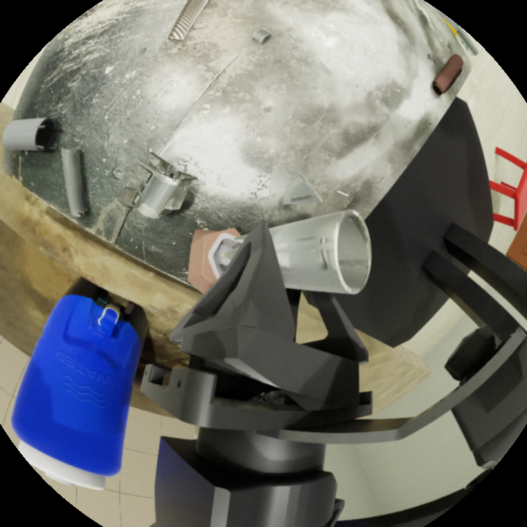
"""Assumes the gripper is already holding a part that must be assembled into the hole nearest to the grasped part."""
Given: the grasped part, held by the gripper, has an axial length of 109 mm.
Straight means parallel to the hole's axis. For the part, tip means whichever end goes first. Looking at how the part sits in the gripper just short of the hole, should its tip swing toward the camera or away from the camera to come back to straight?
Its tip should swing 15° toward the camera.

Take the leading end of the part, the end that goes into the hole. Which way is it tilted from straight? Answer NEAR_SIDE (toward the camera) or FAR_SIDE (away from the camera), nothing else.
FAR_SIDE

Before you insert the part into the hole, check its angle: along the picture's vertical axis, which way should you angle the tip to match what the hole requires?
Down

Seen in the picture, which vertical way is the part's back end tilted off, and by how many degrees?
Down, 8°
